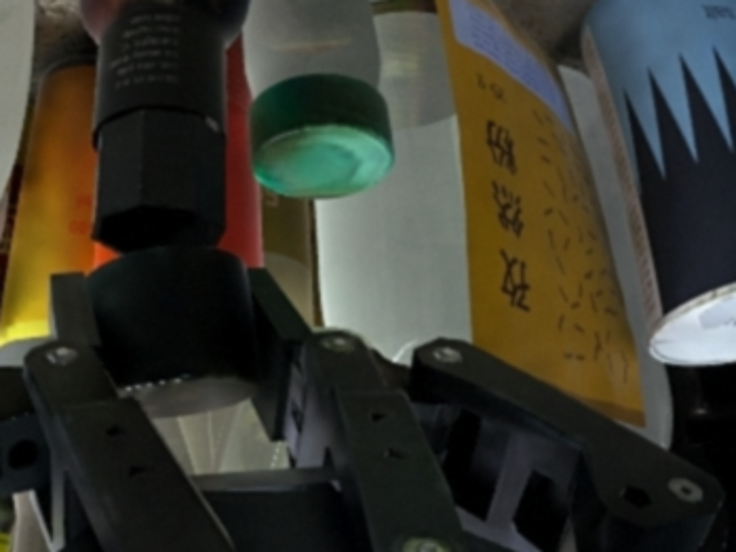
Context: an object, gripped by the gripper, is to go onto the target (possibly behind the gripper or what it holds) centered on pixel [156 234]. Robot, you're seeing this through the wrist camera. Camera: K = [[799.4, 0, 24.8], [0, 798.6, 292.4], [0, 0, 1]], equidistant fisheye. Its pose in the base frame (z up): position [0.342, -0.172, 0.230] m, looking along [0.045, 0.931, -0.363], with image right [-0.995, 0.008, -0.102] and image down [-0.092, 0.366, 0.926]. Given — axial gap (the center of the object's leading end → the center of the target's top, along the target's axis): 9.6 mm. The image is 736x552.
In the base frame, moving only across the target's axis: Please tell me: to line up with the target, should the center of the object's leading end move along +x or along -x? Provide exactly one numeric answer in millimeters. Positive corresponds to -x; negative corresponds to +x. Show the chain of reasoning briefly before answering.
Move right ≈ -1.8 mm, along [-0.99, -0.13, 0.00]
Move farther from the camera ≈ -1.5 mm, along [-0.13, 0.99, 0.00]
x: -1.8 × -0.99 + -1.5 × -0.13 = 2.0 mm
=> -2.0
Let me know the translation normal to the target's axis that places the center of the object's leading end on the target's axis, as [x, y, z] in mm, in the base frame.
[2.0, -1.2, 0.0]
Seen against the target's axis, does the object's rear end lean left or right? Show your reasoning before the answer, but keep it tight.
Leading end at [163, 279]
20 mm back along its center line: [175, 373]
If it were straight, that would be at [159, 373]
The difference has a component of 15.4 px right
At about 5.08 px/mm, that's 15.4 / 5.08 = 3.0 mm
Its rear end leans asin(3.0 / 20) = 9° that way, so its leading end points left
=> Right
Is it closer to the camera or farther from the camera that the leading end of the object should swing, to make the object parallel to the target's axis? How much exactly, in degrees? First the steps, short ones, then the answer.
If it were straight, the object would be seen about 67° from end-on
It's seen about 69° from end-on
Its rear end leans 69 - 67 = 2° farther from the camera, so its leading end points closer to the camera
=> Farther, 2°
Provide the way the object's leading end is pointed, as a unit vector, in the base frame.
[0.15, 0.00, -0.99]
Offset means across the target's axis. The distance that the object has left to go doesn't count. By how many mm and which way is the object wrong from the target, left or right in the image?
1.8 mm right
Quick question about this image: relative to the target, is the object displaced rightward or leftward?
It's displaced rightward.
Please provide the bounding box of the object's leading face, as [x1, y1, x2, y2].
[81, 244, 245, 308]
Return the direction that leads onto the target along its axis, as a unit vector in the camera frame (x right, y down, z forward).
[0.10, -0.93, 0.36]
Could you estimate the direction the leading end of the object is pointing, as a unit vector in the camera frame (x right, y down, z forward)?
[-0.05, -0.93, 0.36]
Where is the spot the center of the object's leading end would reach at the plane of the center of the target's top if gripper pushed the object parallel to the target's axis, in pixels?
[165, 237]
